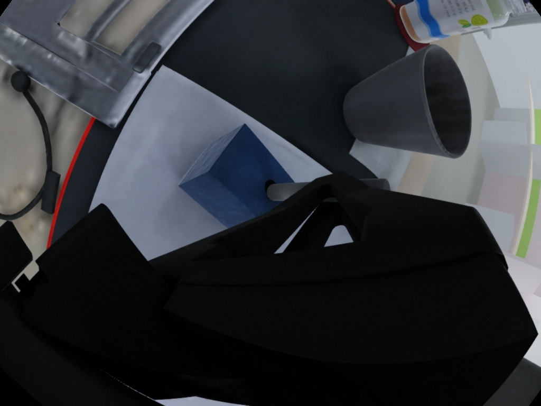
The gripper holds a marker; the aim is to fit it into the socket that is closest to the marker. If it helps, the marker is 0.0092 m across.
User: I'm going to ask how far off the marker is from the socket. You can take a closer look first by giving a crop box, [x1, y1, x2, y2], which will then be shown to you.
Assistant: [220, 130, 320, 230]
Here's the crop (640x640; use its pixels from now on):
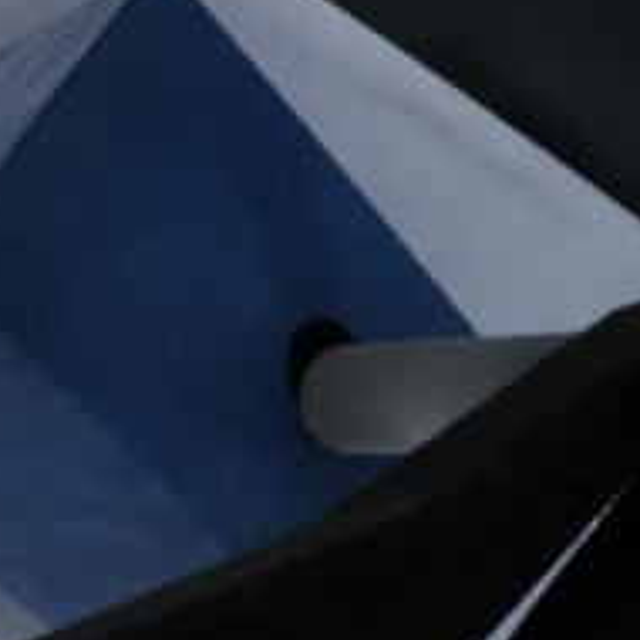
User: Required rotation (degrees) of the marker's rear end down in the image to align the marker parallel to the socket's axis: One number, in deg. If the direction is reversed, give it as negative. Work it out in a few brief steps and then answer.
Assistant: Leading end at [336, 398]
10 mm back along its center line: [416, 397]
If it were straight, that would be at [423, 380]
The difference has a component of 14.4 px down in the image
At about 12.18 px/mm, that's 14.4 / 12.18 = 1.2 mm
Its rear end leans asin(1.2 / 10) = 7° that way, so its leading end points up in the image
Answer: -7
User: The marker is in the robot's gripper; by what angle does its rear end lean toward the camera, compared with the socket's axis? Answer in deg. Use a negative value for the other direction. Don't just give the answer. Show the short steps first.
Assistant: Leading end at [336, 398]
10 mm back along its center line: [416, 397]
If it were straight, that would be at [423, 380]
The difference has a component of 9.2 px toward the camera
At about 7.71 px/mm, that's 9.2 / 7.71 = 1.2 mm
Its rear end leans asin(1.2 / 10) = 7° that way, so its leading end points away from the camera
Answer: 7
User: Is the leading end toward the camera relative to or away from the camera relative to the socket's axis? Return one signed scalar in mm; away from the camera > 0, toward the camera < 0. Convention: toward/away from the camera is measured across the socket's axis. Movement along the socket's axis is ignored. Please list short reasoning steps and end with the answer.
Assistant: Leading end at [336, 398], socket at [328, 373]
Gap along the axis ≈ 0.8 mm
Pushed straight in, it lands at [329, 400]
Its miss has a component of 4.5 px toward the camera
Scale that way ≈ 7.76 px/mm
Offset = 4.5 / 7.76 = 0.6 mm
Answer: -0.6
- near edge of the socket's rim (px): [288, 382]
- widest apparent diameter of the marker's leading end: 104 px
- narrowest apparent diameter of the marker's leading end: 78 px
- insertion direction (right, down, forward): [-0.71, 0.12, 0.69]
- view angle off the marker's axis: 41 degrees
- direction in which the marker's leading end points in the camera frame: [-0.65, -0.02, 0.76]
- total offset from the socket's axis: 2.4 mm
